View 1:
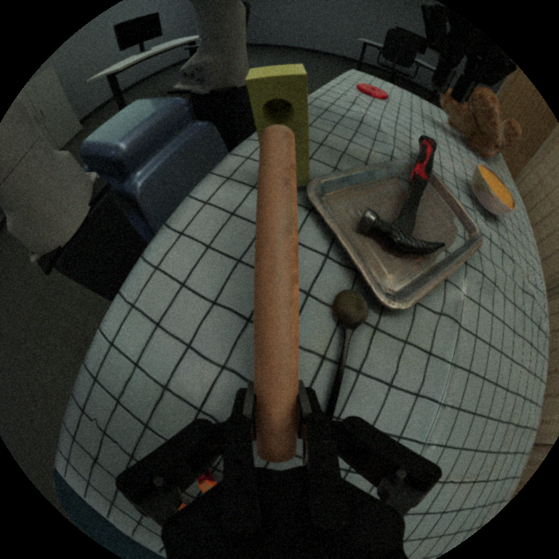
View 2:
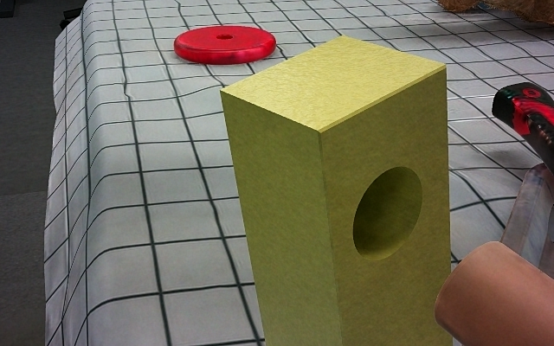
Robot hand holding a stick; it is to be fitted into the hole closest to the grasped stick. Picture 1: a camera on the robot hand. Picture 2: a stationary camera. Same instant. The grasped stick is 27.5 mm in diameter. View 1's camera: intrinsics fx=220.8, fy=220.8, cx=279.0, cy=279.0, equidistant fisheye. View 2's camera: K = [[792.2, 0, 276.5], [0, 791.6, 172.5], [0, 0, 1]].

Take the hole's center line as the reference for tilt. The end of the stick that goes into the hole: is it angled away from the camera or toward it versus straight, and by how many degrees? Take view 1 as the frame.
Toward the camera, 13°
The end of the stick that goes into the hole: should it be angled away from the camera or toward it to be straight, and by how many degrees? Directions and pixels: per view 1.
Away from the camera, 13°
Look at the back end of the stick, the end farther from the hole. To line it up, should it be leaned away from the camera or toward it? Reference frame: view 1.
Toward it
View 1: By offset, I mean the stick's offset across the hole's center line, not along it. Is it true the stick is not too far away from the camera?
No
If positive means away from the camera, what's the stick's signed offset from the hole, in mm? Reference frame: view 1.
+9.0 mm
